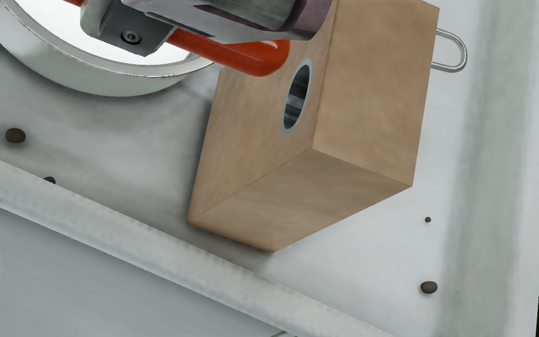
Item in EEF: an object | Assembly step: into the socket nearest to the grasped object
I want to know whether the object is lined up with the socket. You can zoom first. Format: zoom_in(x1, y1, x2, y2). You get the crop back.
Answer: zoom_in(200, 0, 430, 230)
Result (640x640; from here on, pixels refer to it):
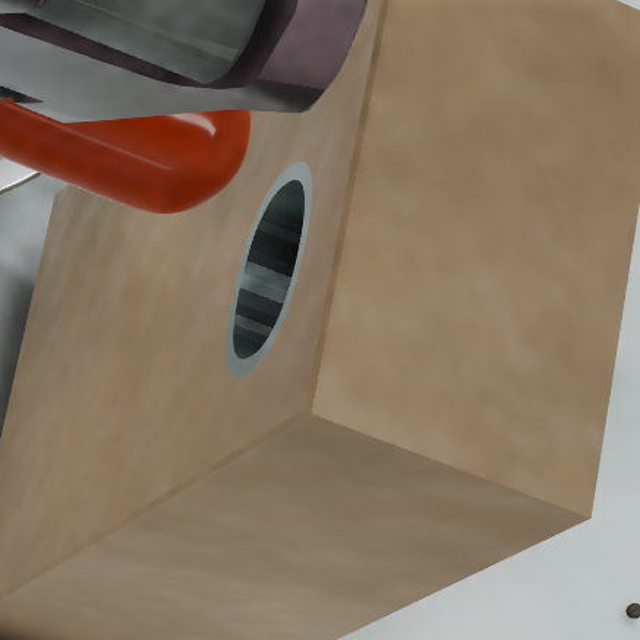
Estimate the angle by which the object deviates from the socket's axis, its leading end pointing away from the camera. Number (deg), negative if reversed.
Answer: 0
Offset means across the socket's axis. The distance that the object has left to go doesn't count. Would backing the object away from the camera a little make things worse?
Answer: No
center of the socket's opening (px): (268, 269)
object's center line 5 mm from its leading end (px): (196, 134)
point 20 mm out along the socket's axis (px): (88, 199)
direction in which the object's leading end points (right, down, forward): [0.89, 0.31, 0.34]
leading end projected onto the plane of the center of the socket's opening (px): (324, 184)
